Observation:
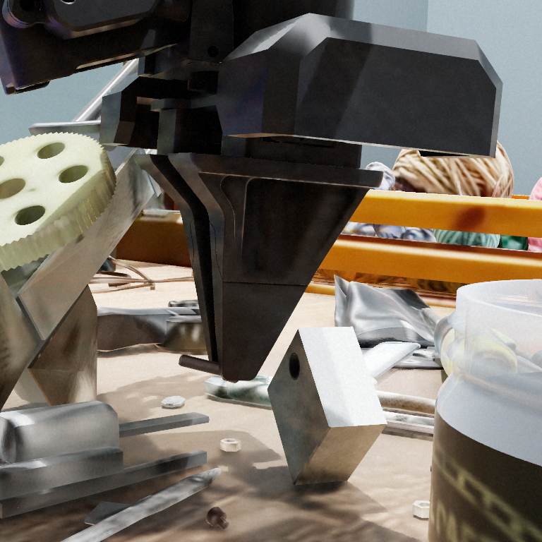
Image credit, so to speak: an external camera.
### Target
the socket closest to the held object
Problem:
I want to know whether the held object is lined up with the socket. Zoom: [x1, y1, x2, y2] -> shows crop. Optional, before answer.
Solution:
[160, 280, 330, 450]
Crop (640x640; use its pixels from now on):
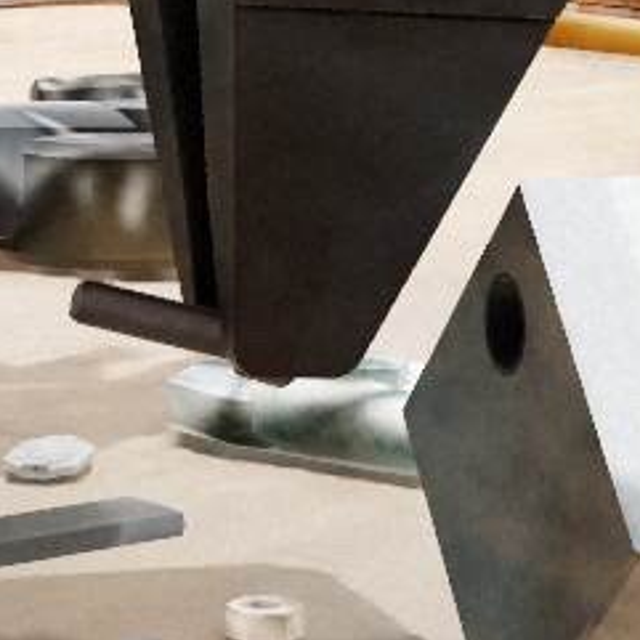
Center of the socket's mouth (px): (504, 324)
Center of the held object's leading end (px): (295, 352)
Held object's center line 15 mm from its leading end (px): (132, 314)
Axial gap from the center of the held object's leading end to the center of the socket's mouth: 19.6 mm
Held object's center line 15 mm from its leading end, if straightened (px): (128, 358)
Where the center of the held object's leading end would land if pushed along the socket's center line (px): (504, 344)
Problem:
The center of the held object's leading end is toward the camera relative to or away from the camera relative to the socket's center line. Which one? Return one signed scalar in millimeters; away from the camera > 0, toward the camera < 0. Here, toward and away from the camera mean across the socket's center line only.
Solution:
0.4
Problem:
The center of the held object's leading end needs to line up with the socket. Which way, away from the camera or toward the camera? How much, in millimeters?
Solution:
0.4 mm toward
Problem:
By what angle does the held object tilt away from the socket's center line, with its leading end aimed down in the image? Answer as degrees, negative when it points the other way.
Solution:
14.6
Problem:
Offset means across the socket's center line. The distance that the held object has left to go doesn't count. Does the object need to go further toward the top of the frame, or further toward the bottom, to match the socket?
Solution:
Further toward the top
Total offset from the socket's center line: 1.8 mm
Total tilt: 14.6°
